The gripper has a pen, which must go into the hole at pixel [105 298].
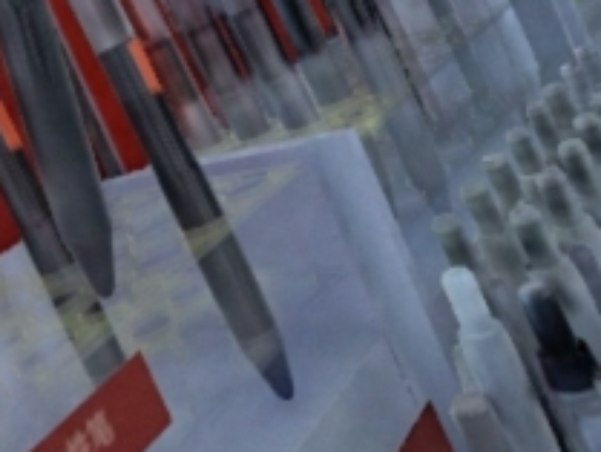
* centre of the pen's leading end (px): x=107, y=295
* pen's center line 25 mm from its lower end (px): x=69, y=175
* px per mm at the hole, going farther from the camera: 1.7
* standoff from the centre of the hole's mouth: 3 mm
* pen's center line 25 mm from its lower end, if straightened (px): x=53, y=177

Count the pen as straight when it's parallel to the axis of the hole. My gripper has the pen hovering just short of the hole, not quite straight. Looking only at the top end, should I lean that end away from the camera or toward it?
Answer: Away from the camera.

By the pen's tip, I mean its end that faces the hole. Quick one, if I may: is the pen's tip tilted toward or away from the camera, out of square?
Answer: Away

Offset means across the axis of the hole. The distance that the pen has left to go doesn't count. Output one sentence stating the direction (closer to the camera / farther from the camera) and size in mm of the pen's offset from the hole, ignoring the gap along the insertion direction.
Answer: The pen is 6 mm closer to the camera.

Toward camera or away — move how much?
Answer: 6 mm away from the camera.

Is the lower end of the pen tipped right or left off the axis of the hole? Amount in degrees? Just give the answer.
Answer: 6° left

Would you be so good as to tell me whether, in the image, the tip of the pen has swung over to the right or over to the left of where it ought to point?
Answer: It has swung 6° over to the left.
